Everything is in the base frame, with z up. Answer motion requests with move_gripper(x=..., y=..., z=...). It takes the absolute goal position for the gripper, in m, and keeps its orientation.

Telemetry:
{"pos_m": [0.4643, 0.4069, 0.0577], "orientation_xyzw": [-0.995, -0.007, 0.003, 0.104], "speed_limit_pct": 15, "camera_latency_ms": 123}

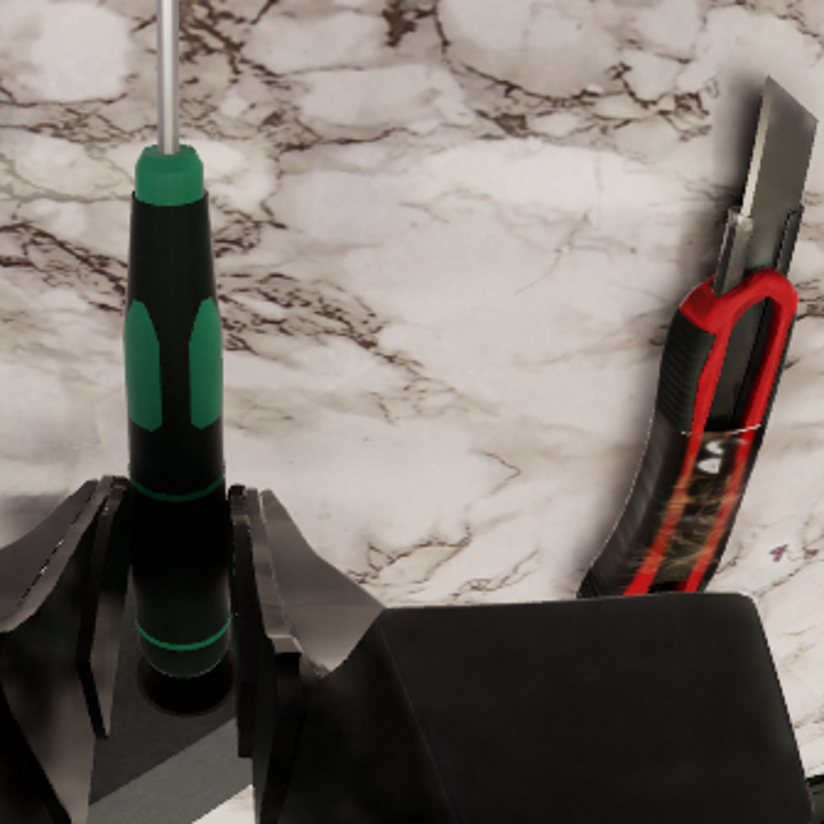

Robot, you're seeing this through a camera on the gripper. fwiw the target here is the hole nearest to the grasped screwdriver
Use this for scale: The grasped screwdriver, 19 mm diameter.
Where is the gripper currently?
[0.4643, 0.4069, 0.0577]
